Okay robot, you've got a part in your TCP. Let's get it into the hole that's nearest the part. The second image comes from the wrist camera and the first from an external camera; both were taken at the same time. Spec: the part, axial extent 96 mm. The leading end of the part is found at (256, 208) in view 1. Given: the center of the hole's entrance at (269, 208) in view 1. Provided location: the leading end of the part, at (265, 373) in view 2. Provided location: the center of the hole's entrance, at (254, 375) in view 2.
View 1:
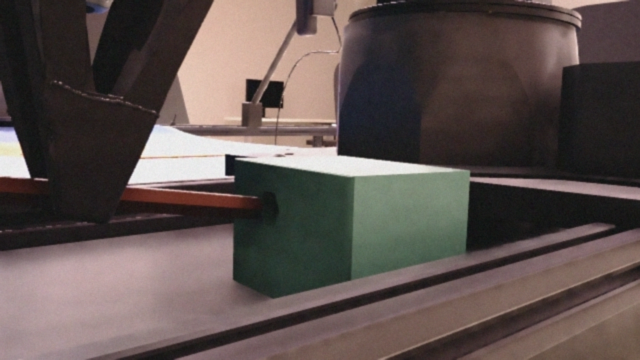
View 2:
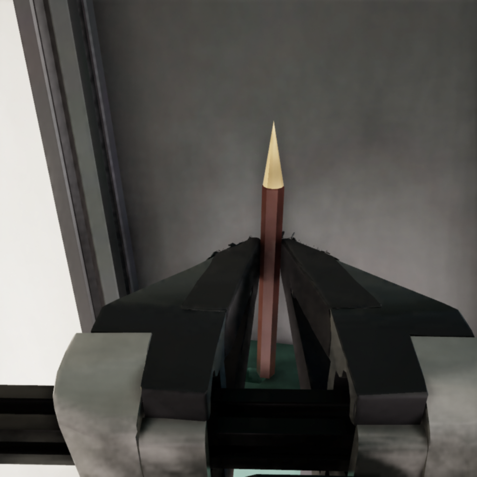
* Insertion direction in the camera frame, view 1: [0.80, -0.04, 0.60]

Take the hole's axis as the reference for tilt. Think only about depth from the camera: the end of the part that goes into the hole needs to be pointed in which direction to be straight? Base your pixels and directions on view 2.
Toward the camera

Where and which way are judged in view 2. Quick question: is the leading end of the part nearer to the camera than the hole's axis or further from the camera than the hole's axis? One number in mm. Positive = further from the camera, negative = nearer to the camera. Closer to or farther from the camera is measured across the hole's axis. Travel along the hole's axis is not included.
0

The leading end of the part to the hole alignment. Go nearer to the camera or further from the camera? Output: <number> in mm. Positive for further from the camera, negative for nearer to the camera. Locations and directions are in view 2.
0
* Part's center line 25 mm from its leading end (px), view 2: (268, 319)
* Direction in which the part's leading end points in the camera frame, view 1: [0.79, 0.09, 0.60]
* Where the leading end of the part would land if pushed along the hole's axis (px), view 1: (261, 207)
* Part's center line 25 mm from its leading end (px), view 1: (174, 202)
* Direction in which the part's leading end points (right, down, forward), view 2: [-0.01, 0.89, 0.45]

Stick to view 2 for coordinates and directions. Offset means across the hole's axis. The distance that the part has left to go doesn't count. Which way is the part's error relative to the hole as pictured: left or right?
Right
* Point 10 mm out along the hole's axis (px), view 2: (255, 352)
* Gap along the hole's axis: 1 mm
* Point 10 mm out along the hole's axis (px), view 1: (237, 211)
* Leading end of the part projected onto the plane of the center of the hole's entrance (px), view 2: (265, 376)

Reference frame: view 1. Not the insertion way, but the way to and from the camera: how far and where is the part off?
4 mm too far from the camera

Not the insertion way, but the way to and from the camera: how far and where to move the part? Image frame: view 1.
4 mm closer to the camera
